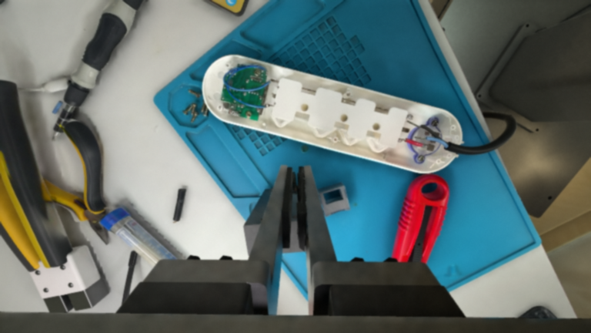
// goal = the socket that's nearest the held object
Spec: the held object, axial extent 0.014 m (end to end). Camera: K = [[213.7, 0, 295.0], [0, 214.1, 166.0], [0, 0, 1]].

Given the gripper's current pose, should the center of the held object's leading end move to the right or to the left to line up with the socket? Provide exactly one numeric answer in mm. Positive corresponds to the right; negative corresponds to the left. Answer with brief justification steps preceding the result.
Leading end at (295,193), socket at (297,216)
Gap along the axis ≈ 15.8 mm
Pushed straight in, it lands at (298,217)
Its miss has a component of 0.7 px to the right
Scale that way ≈ 1.57 px/mm
Offset = 0.7 / 1.57 = 0.4 mm
Answer: -0.4
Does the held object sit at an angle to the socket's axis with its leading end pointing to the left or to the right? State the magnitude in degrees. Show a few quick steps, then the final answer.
Leading end at (295,193)
10 mm back along its center line: (294,178)
If it were straight, that would be at (293,178)
The difference has a component of 0.1 px to the right
At about 1.64 px/mm, that's 0.1 / 1.64 = 0.1 mm
Its back end leans asin(0.1 / 10) = 1° that way, so its leading end points to the left
Answer: Left, 1°
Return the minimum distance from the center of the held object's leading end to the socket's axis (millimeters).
2.0 mm
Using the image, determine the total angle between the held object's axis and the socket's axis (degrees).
0°
